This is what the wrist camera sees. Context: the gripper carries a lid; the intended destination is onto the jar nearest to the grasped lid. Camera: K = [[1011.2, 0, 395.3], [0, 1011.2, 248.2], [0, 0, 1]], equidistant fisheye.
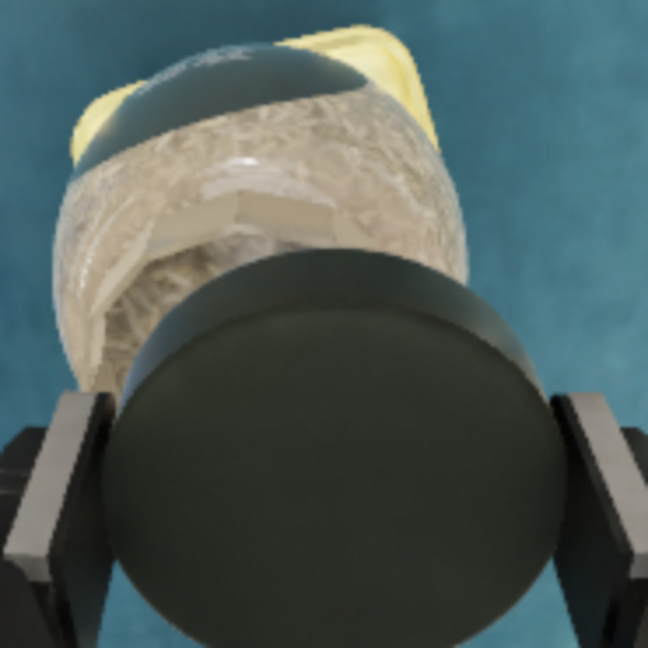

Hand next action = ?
Move the lid 12 mm left and 2 mm closer to the camera. Then push it straight on.
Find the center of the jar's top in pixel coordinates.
[254, 391]
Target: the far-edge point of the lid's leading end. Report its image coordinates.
[332, 596]
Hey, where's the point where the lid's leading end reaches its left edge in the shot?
[122, 439]
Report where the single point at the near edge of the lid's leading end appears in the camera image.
[332, 243]
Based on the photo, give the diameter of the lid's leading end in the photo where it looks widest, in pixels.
419 px
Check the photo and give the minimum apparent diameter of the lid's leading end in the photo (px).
351 px
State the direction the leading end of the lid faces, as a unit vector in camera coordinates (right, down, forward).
[-0.08, -0.39, 0.92]
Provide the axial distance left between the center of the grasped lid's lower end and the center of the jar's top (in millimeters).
12 mm
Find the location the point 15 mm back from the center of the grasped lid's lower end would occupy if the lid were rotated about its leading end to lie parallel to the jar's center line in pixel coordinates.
[337, 499]
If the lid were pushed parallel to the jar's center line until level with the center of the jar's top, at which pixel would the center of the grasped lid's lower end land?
[328, 400]
